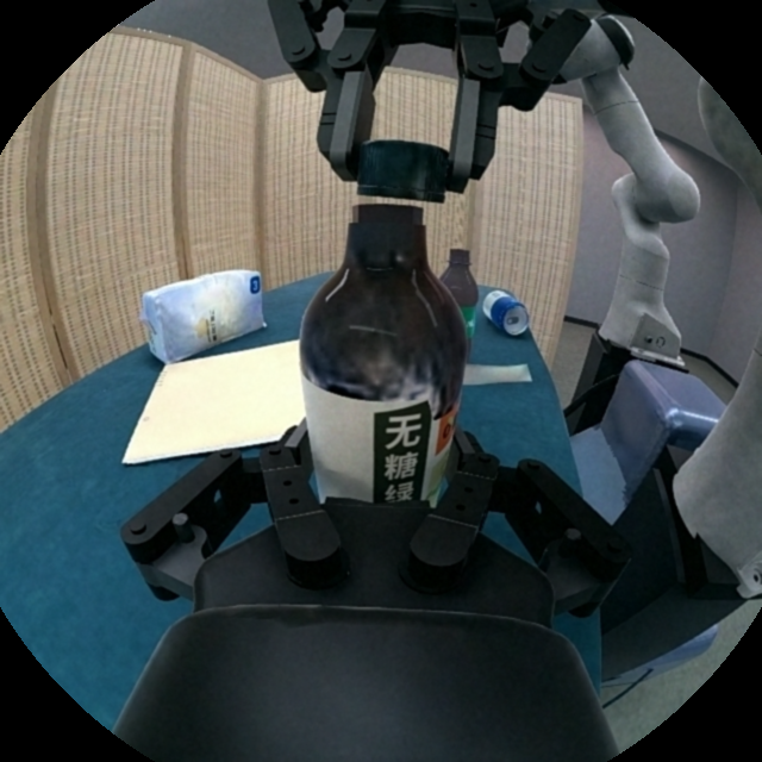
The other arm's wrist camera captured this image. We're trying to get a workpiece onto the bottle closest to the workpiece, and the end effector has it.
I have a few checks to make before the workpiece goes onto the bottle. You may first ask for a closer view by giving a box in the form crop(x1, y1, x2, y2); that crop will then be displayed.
crop(310, 80, 500, 270)
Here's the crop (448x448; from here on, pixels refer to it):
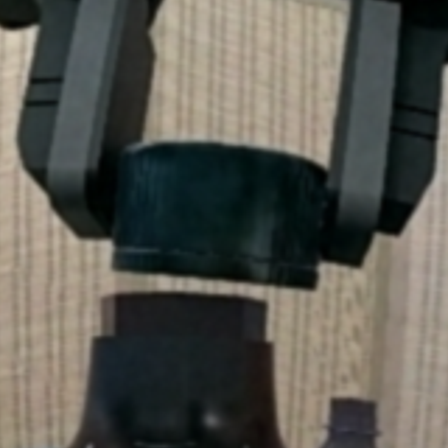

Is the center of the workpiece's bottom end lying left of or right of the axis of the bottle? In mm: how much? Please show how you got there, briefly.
Bottom at [214, 278], bottle at [184, 297]
Gap along the axis ≈ 3.0 mm
Pushed straight on, it lands at [213, 297]
Its miss has a component of 28.6 px right
Scale that way ≈ 6.89 px/mm
Offset = 28.6 / 6.89 = 4.2 mm
So: Right, 4.2 mm

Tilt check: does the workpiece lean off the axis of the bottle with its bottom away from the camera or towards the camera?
Away

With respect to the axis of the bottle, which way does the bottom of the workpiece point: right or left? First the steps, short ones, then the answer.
Bottom at [214, 278]
10 mm back along its center line: [220, 213]
If it were straight, that would be at [216, 213]
The difference has a component of 3.6 px right
At about 7.03 px/mm, that's 3.6 / 7.03 = 0.5 mm
Its back end leans asin(0.5 / 10) = 3° that way, so its bottom points left
So: Left
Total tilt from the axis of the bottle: 7 degrees
